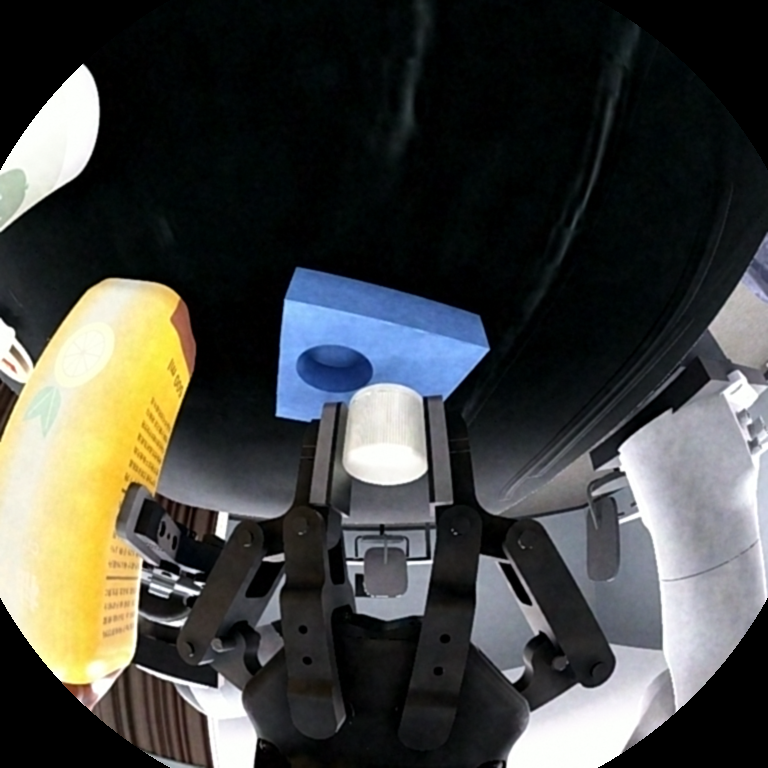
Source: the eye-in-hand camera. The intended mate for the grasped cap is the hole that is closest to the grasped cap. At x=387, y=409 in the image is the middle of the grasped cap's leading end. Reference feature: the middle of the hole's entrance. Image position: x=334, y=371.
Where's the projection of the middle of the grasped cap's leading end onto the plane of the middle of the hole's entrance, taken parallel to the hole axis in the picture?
x=387, y=373

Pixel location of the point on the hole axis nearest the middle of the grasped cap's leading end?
x=330, y=406

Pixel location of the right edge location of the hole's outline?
x=373, y=373

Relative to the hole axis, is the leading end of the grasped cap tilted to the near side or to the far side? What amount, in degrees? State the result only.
7 degrees to the far side

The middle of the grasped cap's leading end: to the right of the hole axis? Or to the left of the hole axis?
Right

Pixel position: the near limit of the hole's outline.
x=332, y=344

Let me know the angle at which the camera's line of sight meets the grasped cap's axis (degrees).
52

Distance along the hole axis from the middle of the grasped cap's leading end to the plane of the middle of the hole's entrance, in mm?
17.2 mm

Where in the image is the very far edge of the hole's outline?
x=335, y=392

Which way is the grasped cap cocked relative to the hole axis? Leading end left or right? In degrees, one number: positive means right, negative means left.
3

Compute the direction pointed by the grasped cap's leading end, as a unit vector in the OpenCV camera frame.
[0.03, -0.73, 0.68]
